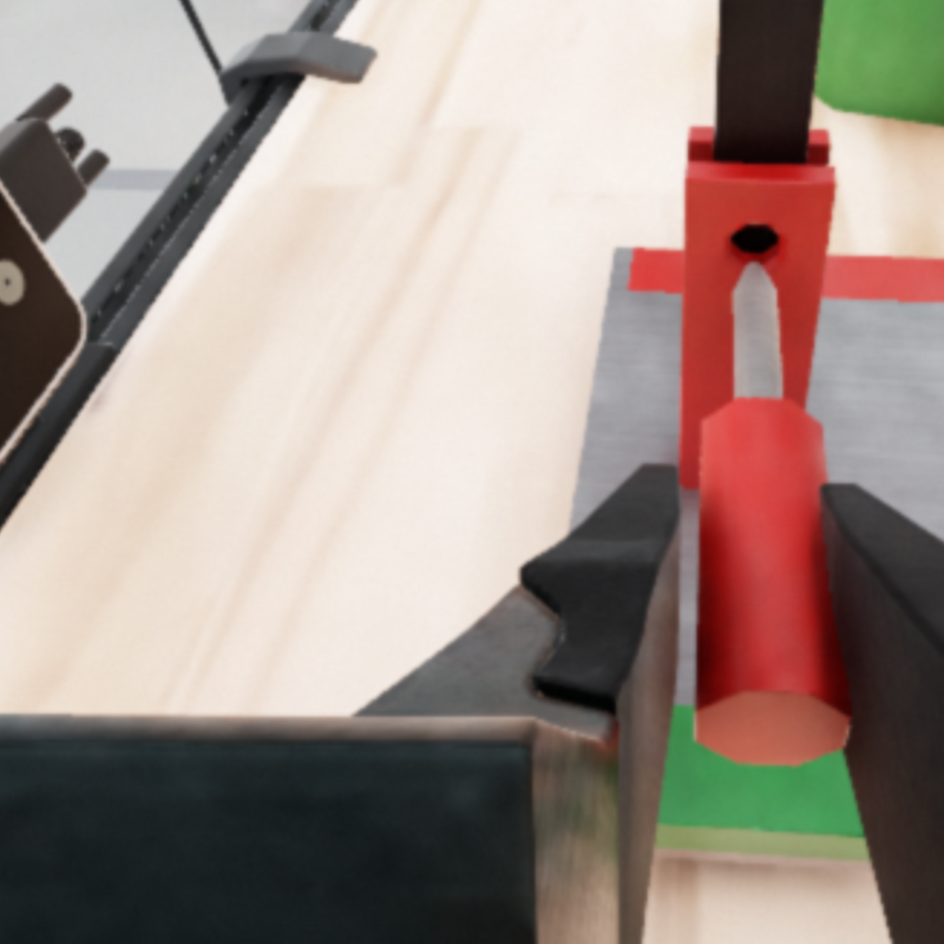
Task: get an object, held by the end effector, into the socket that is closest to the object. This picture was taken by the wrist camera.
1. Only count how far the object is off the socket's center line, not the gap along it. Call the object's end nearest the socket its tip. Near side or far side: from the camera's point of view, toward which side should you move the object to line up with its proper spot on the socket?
Far side
